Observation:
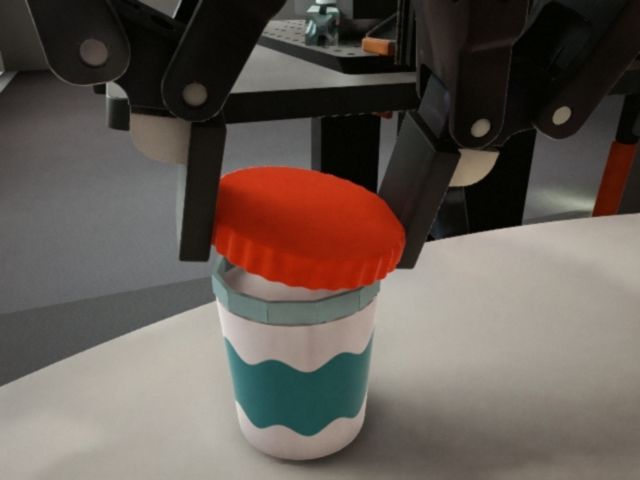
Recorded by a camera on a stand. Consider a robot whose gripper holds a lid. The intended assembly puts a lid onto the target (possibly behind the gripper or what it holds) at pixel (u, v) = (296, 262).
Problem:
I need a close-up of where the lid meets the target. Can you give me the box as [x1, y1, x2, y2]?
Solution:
[100, 100, 480, 480]
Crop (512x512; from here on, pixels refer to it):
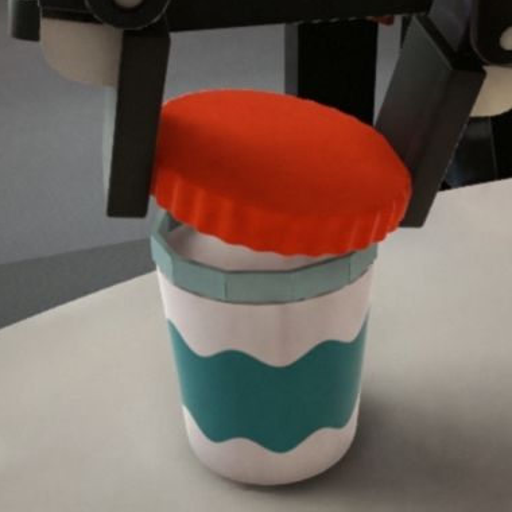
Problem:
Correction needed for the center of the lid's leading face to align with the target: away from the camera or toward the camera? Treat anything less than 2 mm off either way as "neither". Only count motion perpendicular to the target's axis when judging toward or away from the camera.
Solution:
Away
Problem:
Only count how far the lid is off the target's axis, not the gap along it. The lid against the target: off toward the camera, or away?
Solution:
toward the camera
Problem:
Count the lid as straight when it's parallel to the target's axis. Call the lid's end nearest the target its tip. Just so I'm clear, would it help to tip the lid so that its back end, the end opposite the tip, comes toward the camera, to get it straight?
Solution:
No
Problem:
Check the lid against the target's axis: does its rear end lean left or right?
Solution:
Right
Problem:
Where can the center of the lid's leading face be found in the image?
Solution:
(272, 180)
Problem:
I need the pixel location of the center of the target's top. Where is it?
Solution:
(265, 219)
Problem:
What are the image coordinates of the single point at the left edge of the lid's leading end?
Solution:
(136, 159)
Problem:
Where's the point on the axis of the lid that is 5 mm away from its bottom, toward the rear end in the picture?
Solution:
(277, 157)
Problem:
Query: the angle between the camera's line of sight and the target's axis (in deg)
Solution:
64.8°
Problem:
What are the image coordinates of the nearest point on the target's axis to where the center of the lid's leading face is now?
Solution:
(263, 174)
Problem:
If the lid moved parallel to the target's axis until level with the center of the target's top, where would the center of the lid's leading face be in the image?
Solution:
(273, 225)
